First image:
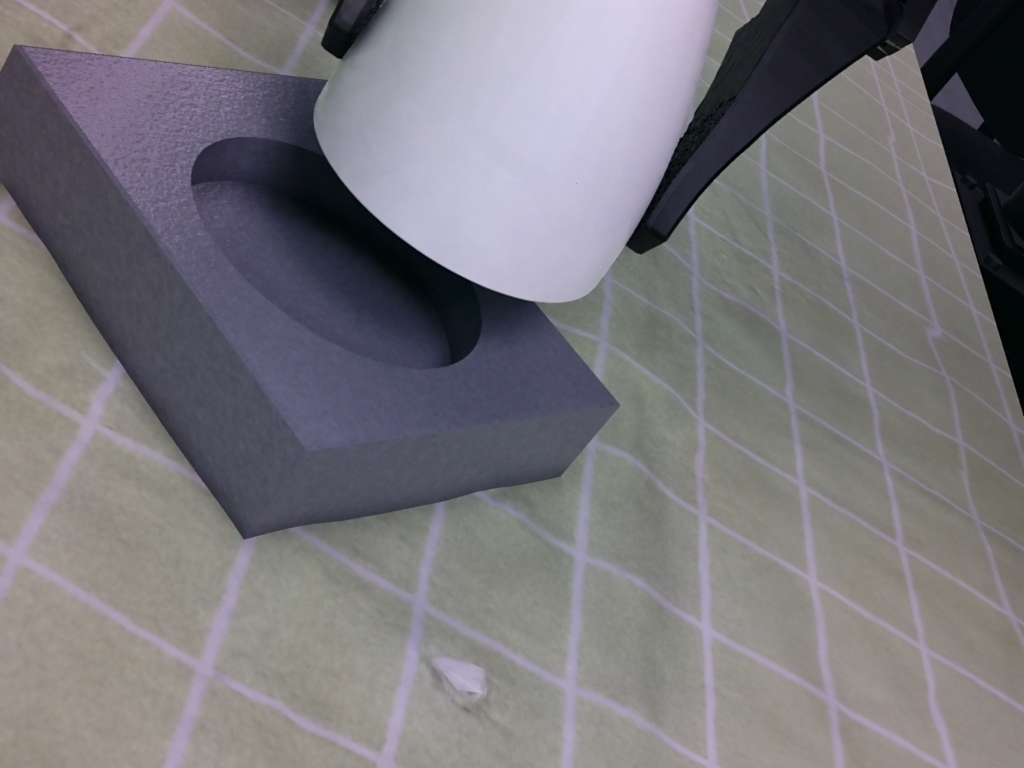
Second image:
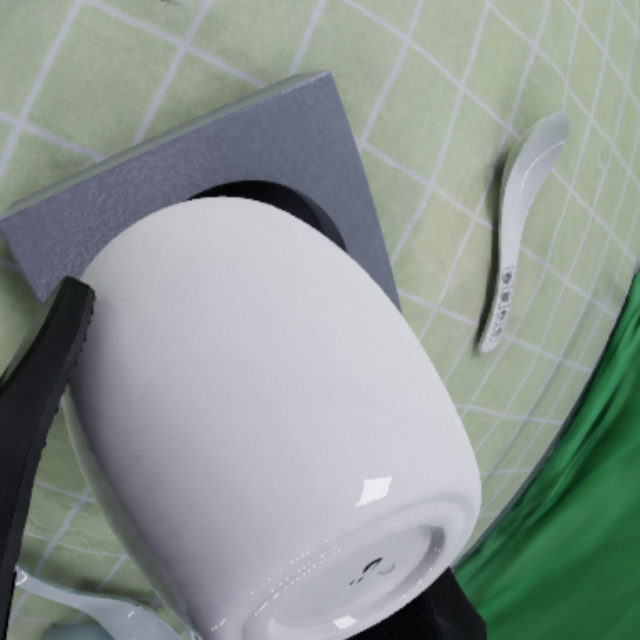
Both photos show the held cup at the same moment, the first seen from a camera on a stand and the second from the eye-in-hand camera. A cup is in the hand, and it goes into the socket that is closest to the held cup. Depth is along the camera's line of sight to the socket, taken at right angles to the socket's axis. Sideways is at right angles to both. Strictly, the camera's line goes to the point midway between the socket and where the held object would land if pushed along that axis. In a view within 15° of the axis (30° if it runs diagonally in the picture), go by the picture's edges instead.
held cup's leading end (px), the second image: (213,343)
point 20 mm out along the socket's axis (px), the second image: (267,331)
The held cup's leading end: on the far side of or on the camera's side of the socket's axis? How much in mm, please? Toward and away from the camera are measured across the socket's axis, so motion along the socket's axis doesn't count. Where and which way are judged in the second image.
10 mm to the camera's side
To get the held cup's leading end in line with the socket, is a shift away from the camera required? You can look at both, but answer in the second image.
yes
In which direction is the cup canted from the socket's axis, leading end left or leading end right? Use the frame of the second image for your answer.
left
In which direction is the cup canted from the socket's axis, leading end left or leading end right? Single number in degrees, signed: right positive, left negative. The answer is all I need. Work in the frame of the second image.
-2
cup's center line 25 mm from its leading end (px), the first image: (515,106)
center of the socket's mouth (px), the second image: (246,302)
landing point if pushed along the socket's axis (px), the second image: (193,303)
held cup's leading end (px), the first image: (459,191)
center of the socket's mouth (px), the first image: (341,248)
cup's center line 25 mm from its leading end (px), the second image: (245,398)
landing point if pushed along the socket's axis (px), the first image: (402,271)
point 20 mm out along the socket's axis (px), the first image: (384,184)
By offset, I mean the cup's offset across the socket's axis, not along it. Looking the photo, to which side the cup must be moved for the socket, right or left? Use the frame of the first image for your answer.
Left
